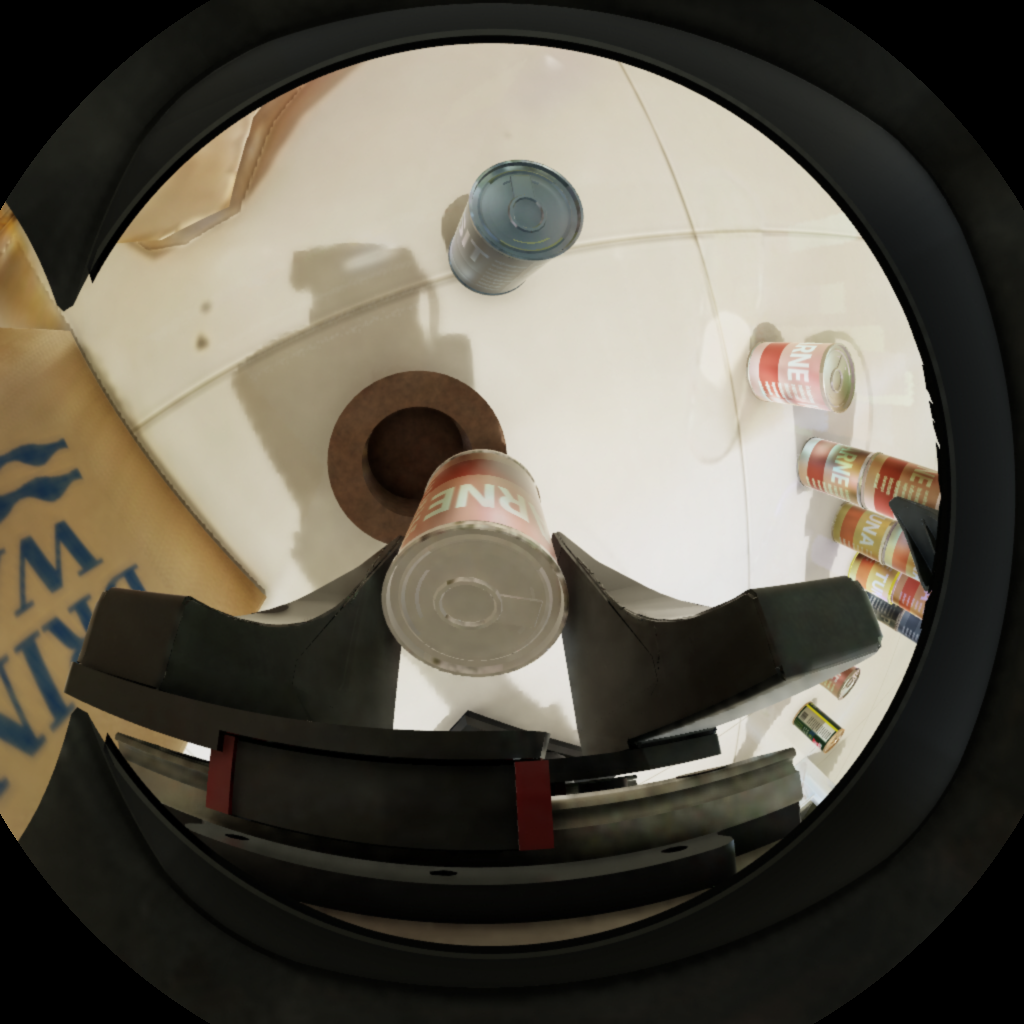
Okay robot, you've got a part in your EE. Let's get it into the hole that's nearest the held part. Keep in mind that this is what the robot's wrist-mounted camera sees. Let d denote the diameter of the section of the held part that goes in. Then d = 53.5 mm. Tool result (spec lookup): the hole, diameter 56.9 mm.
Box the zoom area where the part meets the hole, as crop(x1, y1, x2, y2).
crop(270, 290, 640, 660)
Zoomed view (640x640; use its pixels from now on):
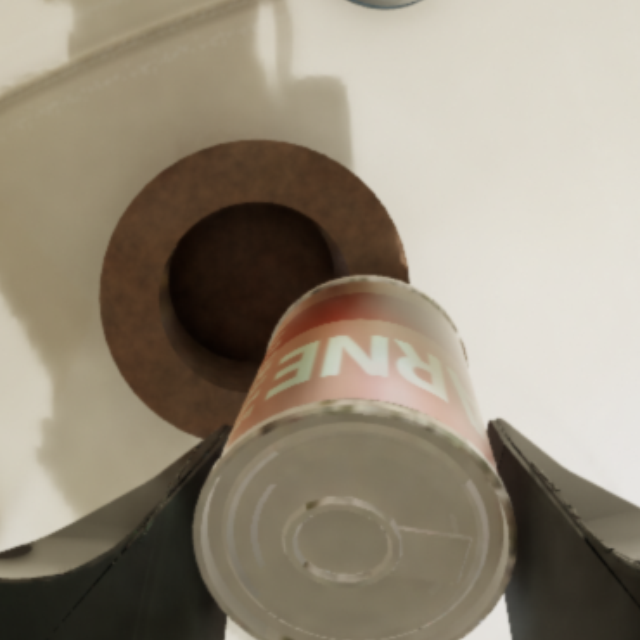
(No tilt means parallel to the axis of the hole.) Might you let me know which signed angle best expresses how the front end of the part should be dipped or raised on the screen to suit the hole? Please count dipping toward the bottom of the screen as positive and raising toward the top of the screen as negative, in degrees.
+4°
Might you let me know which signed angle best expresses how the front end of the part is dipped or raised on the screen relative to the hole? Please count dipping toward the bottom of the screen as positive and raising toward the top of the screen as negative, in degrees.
-4°
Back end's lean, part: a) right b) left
b
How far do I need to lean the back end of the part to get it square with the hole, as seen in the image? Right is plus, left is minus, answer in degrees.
13°
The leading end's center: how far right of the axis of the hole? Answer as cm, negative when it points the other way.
2.7
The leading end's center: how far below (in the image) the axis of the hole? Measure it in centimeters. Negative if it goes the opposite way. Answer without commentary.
1.6
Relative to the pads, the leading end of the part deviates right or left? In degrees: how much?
0°
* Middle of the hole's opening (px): (256, 299)
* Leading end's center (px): (366, 374)
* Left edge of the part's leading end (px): (265, 373)
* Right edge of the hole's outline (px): (352, 293)
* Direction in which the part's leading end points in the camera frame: [-0.04, -0.38, 0.92]
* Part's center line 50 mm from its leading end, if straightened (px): (415, 446)
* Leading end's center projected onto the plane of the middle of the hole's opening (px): (347, 346)
